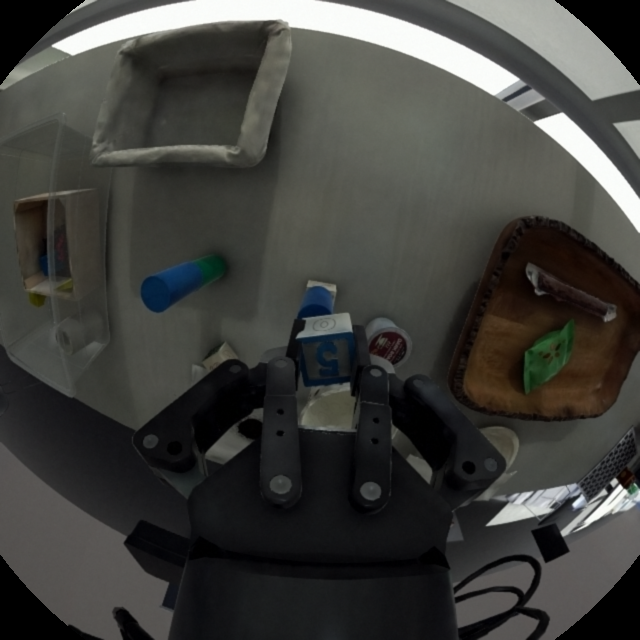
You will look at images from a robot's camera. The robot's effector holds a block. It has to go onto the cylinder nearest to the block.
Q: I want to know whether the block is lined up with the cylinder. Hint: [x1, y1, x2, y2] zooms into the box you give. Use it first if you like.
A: [240, 280, 370, 410]
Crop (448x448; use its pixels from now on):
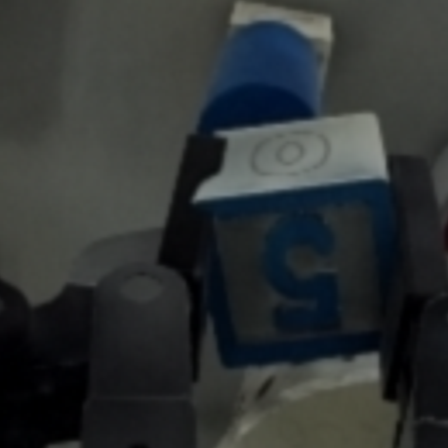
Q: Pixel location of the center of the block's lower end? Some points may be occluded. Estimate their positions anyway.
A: x=303, y=199
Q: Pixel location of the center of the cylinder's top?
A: x=258, y=142
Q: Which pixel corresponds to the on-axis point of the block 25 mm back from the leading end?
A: x=302, y=267
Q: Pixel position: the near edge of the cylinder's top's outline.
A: x=262, y=81
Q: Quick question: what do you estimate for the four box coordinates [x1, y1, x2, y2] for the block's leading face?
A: [208, 111, 392, 281]
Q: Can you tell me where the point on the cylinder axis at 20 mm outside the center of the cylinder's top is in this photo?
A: x=254, y=176
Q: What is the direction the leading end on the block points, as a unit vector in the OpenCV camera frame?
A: [0.03, -0.36, 0.93]
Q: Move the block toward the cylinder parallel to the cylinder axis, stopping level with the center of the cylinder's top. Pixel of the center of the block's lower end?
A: x=303, y=109
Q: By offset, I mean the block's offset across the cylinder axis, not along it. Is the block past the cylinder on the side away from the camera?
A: No
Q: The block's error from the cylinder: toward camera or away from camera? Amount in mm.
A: Toward camera, 8.7 mm.
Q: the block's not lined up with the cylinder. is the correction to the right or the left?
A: to the left
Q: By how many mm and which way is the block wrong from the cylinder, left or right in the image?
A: 9.7 mm right
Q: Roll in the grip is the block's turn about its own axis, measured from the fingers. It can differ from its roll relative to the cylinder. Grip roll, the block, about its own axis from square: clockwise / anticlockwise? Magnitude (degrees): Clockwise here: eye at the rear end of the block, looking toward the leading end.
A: Anticlockwise, 13 degrees
